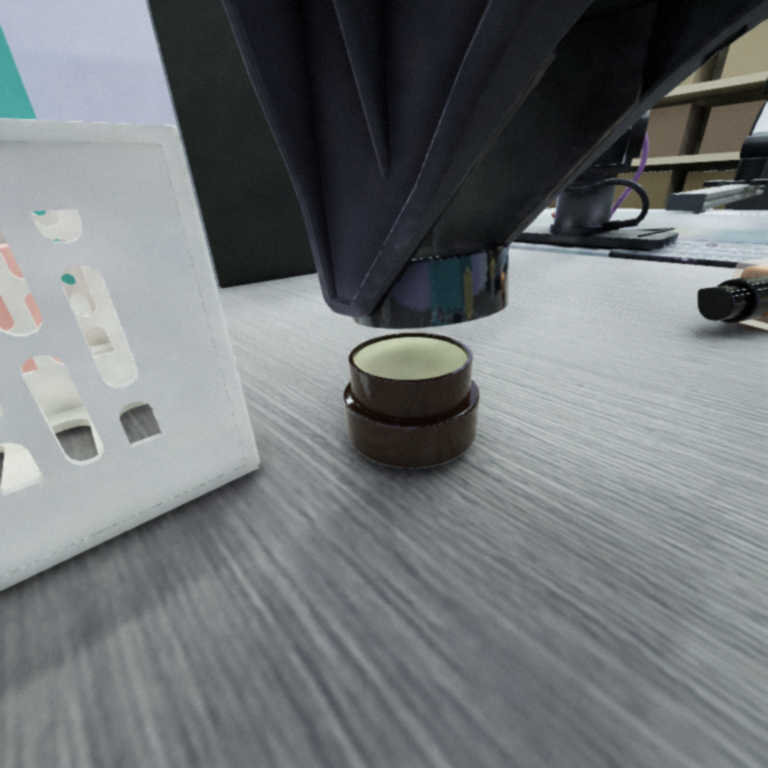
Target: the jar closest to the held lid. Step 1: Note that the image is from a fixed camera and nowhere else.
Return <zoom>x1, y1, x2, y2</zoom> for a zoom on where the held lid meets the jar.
<zoom>330, 180, 590, 440</zoom>
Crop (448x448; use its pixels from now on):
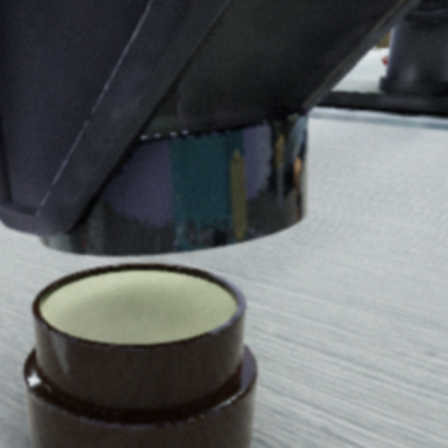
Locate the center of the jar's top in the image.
(137, 299)
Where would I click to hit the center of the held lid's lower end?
(169, 221)
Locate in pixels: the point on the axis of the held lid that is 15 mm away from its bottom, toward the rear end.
(162, 129)
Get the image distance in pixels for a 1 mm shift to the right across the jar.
5.3
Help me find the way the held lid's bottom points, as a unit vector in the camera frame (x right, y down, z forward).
[0.12, 0.92, 0.38]
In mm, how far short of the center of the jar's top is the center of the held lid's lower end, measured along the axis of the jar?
16.1 mm
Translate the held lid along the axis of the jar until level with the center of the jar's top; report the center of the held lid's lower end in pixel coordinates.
(168, 307)
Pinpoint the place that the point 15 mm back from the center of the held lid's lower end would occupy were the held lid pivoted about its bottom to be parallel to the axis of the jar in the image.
(170, 129)
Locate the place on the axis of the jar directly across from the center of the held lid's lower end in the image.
(136, 215)
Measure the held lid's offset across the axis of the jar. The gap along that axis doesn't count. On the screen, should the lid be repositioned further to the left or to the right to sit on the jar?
It should be repositioned further to the left.
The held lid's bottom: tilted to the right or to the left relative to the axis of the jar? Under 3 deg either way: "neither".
Right
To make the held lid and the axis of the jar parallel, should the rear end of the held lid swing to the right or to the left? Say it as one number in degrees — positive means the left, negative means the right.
-5
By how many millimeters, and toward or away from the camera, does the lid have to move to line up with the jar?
4.1 mm away from the camera.
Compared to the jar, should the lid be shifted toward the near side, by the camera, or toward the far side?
Toward the far side, 4.1 mm.
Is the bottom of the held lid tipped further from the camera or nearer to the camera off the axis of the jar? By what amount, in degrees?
Nearer, 5 deg
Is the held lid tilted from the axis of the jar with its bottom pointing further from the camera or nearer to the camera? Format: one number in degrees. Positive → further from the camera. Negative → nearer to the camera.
-5
